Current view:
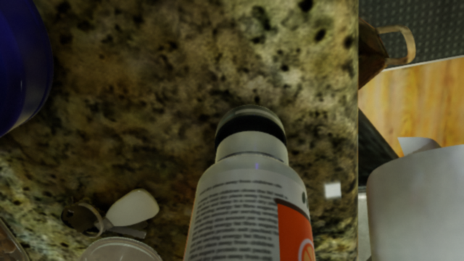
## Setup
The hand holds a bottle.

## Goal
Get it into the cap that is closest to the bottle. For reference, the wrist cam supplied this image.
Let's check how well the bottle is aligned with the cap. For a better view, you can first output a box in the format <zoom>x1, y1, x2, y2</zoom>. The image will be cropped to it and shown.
<zoom>190, 51, 400, 261</zoom>
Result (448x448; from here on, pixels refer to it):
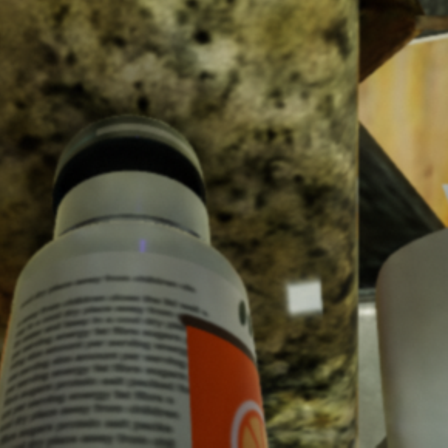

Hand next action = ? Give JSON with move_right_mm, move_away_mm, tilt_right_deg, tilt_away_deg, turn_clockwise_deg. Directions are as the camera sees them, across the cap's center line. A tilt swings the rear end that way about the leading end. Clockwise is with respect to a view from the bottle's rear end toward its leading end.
{"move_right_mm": -0.7, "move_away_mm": 0.2, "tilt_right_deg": 3, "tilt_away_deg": -16, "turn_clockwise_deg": 0}

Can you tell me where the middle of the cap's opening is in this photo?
(128, 206)

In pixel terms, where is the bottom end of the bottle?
(131, 223)

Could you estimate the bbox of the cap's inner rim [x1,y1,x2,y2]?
[56, 141, 201, 263]

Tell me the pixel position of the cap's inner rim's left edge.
(56, 207)

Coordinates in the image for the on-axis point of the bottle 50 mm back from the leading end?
(126, 431)

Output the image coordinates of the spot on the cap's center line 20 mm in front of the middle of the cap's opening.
(129, 254)

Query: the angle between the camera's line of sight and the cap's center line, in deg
33°

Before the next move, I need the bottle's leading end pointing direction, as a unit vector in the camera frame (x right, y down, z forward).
[0.07, -0.71, 0.70]

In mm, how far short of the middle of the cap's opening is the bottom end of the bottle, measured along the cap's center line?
8 mm

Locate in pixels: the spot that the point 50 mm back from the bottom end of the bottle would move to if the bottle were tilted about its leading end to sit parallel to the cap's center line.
(137, 389)

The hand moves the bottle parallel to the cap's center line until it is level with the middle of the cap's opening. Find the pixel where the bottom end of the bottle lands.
(131, 205)

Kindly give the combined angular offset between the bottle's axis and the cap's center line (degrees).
16°
